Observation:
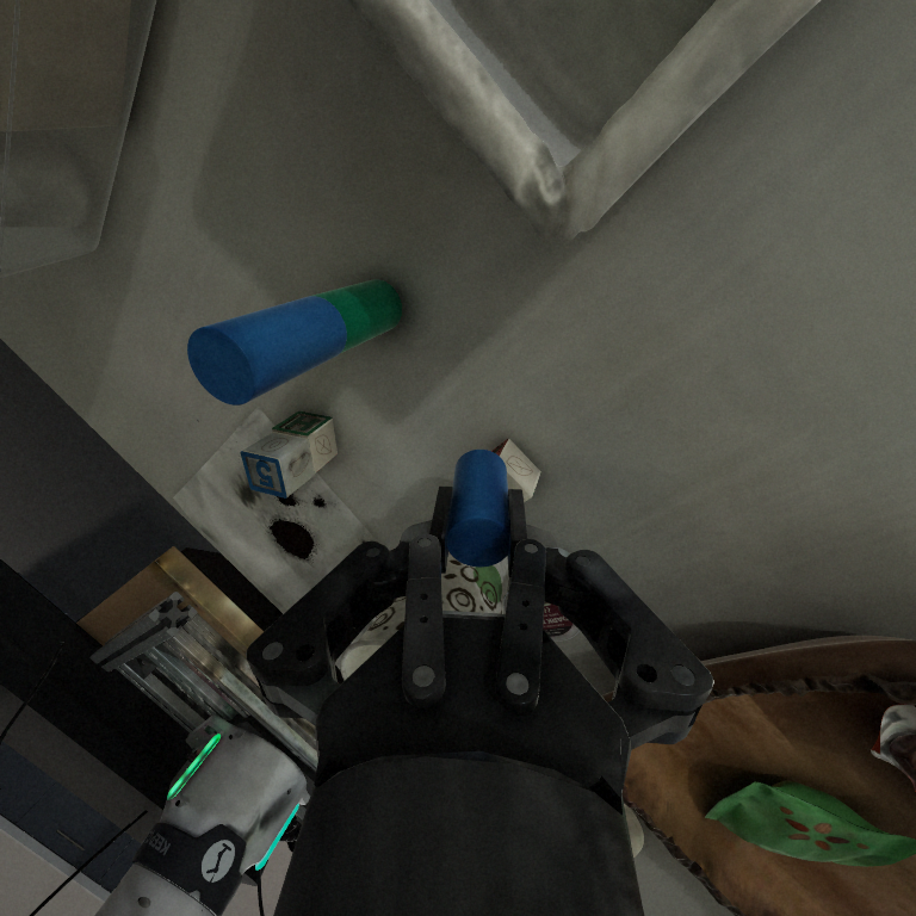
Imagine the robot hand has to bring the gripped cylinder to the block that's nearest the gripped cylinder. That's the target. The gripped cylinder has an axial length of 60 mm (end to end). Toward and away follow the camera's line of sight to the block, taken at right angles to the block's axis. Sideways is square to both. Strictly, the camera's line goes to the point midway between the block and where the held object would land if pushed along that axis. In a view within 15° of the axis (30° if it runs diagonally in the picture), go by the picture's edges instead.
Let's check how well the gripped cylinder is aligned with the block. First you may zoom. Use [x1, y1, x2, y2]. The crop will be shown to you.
[380, 380, 580, 580]
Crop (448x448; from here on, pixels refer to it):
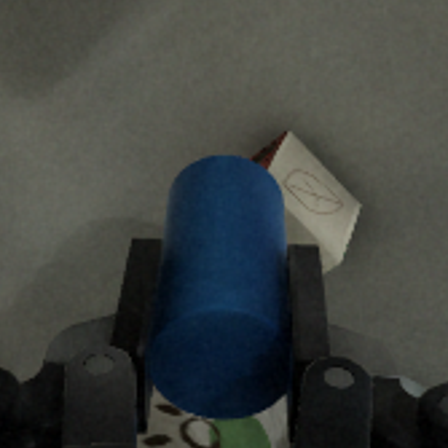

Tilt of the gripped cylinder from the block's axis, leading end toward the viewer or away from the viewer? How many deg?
away, 6 degrees

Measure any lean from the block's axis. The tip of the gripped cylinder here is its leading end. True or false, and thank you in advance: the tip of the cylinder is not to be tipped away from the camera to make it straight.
True

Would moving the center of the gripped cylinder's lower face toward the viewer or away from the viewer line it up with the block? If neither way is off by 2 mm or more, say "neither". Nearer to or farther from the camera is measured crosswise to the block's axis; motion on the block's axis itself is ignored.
away

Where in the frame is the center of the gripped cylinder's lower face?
(225, 204)

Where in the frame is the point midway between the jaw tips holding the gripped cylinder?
(224, 276)

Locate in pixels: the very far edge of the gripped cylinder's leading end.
(204, 248)

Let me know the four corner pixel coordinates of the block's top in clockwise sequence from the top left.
(184, 237), (261, 179), (342, 263), (261, 314)

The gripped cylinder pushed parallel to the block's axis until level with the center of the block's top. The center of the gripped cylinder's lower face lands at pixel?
(233, 190)

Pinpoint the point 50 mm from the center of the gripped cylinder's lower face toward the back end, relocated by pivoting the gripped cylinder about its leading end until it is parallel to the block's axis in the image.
(155, 327)
